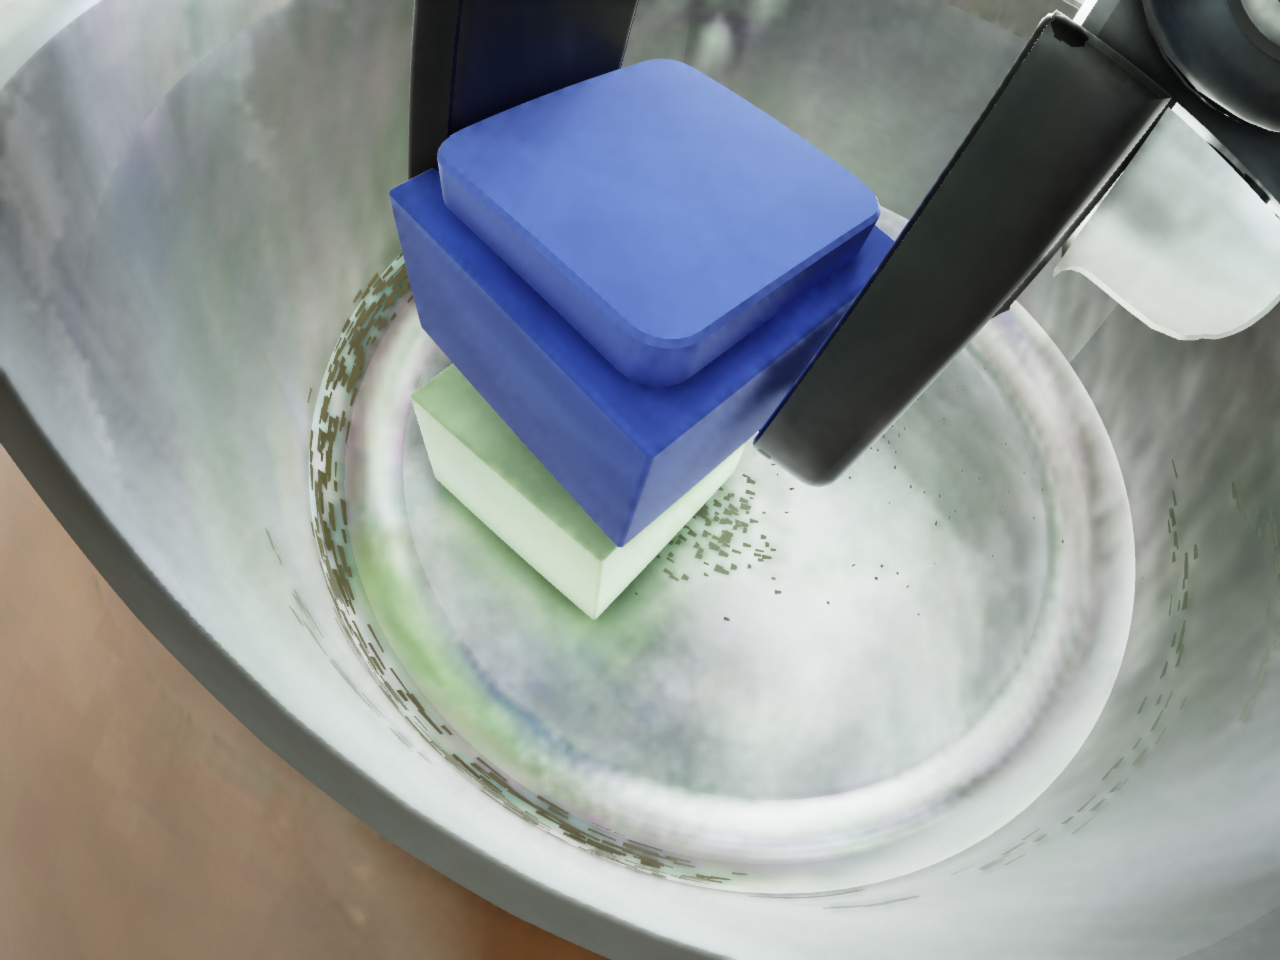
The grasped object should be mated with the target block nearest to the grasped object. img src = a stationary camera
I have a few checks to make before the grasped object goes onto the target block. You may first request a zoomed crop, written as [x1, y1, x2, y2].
[200, 0, 910, 710]
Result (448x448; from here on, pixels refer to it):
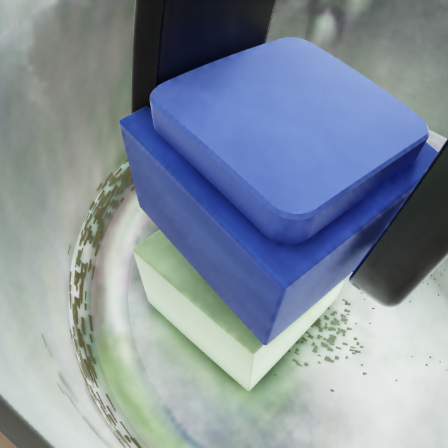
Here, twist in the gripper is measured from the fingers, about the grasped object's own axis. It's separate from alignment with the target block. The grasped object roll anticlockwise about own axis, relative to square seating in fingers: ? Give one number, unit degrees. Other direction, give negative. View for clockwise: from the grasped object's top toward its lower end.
-9.6
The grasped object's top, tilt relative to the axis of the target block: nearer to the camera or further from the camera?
nearer
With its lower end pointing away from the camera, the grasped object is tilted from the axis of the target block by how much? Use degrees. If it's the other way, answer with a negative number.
8.9
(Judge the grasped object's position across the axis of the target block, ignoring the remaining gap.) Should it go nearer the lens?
No
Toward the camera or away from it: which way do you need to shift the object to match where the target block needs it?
Away
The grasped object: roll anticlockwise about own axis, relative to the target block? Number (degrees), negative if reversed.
-5.9
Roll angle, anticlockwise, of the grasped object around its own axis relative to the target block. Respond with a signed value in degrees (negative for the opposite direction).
-5.9
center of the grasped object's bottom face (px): (271, 216)
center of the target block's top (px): (247, 245)
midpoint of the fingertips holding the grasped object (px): (282, 186)
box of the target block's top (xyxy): [130, 171, 360, 354]
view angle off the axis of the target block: 40.5°
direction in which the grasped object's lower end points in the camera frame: [-0.12, 0.39, 0.91]
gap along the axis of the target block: 11.0 mm
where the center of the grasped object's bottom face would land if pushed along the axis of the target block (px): (265, 257)
